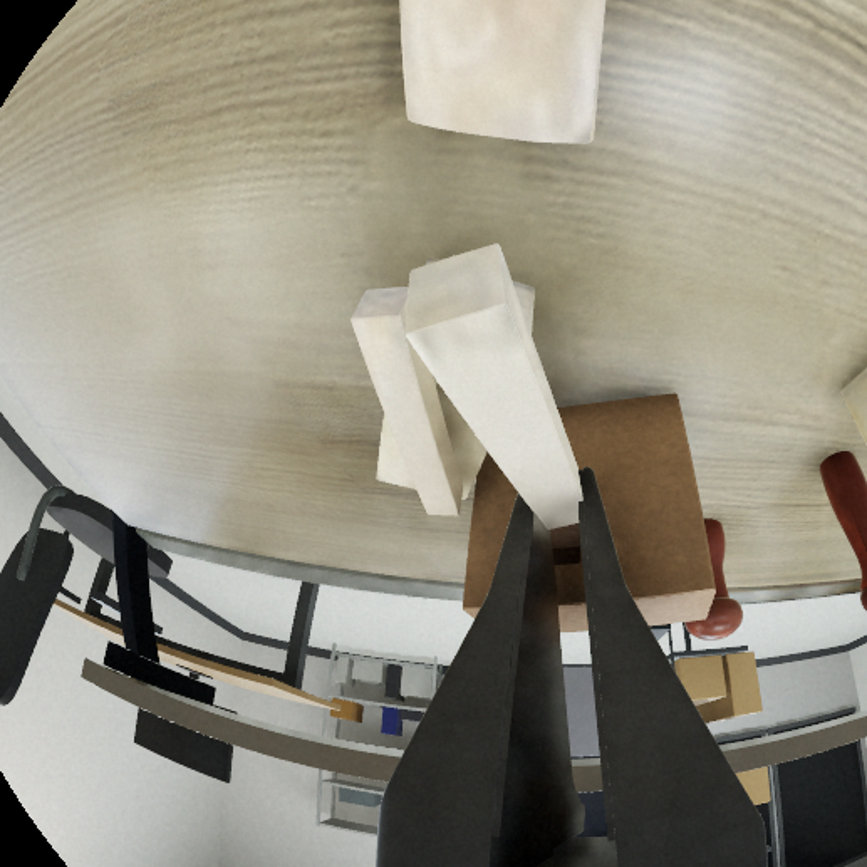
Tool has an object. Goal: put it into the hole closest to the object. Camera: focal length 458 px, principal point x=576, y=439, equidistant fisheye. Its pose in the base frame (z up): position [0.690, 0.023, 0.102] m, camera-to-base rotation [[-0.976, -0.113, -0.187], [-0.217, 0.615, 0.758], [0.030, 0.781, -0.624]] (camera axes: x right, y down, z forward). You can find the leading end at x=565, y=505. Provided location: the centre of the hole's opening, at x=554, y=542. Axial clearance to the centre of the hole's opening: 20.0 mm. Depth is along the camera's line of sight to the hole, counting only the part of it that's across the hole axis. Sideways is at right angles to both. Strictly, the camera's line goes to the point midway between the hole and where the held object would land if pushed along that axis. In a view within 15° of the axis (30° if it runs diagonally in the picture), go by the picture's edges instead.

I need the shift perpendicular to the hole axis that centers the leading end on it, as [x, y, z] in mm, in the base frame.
[6.1, 2.5, -0.7]

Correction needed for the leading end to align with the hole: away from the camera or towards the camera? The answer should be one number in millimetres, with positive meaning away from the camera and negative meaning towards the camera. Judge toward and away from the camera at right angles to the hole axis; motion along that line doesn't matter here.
3

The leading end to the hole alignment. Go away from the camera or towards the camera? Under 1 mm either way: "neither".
Away

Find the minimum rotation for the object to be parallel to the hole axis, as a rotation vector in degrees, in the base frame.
[11, 5, 1]

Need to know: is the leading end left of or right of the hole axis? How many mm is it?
6 mm right

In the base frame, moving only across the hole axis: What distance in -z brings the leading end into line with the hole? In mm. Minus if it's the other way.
1

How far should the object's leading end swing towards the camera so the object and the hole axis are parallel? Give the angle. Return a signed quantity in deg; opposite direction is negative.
12

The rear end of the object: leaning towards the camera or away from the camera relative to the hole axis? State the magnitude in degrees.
12° towards

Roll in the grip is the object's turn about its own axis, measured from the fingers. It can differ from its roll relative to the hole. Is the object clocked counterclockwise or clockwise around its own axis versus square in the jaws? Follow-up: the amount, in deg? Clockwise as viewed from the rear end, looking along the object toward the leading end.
8° counterclockwise
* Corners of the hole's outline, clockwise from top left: x=530, y=523, x=579, y=518, x=580, y=563, x=528, y=567
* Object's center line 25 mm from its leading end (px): x=542, y=462
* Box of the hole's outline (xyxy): [528, 518, 580, 567]
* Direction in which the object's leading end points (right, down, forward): [0.14, 0.44, 0.89]
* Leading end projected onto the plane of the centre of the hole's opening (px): x=579, y=542
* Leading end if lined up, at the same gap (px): x=536, y=505
